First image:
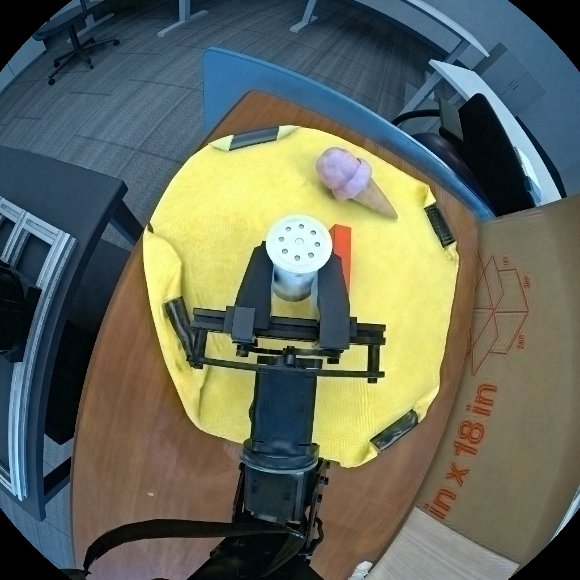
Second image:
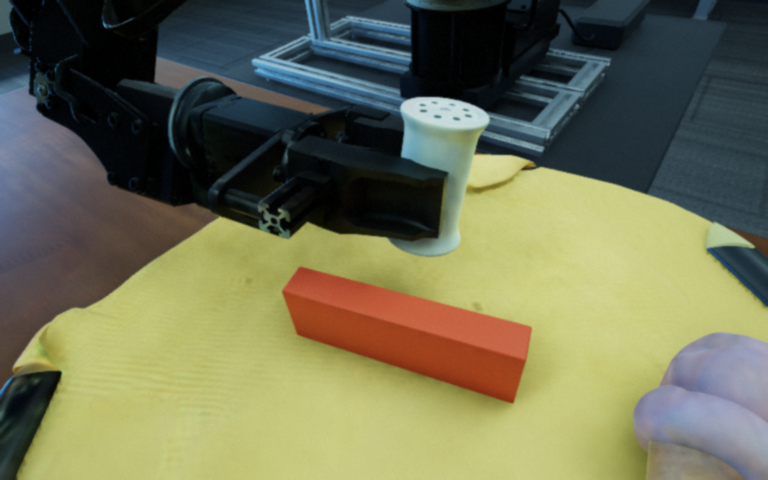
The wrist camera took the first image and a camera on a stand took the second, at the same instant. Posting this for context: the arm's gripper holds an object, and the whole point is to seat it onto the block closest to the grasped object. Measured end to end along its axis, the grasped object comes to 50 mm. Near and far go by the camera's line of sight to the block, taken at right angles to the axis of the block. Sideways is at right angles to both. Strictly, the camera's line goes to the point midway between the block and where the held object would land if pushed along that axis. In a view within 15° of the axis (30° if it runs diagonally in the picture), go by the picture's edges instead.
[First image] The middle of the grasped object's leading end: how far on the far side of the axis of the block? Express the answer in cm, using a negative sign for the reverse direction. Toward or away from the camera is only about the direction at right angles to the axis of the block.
-2.88
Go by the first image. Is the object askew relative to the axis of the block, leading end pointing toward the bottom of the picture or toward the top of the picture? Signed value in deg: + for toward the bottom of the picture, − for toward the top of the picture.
11
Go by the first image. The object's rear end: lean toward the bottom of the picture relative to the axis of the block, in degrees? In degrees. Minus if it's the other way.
-11
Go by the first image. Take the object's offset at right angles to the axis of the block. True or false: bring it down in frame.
True
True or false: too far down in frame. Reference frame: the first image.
False
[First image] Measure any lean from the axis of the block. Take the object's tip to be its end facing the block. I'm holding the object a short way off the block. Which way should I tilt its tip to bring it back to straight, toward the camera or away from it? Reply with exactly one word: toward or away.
toward
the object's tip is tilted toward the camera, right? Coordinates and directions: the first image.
no
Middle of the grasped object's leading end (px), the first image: (292, 279)
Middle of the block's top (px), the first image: (341, 283)
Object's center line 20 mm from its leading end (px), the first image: (295, 267)
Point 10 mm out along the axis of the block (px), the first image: (347, 280)
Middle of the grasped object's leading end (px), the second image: (422, 235)
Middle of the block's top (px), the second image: (398, 307)
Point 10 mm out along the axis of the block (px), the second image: (397, 288)
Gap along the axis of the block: 0.33 cm
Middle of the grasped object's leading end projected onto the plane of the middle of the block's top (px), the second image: (422, 241)
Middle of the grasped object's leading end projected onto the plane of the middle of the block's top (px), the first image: (291, 280)
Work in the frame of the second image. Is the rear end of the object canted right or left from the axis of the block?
Right
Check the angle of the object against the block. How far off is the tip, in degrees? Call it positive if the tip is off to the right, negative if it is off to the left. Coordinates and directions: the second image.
-9°
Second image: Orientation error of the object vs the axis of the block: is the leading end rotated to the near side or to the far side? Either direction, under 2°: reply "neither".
Near side
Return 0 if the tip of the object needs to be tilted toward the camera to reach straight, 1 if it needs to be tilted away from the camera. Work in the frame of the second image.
1
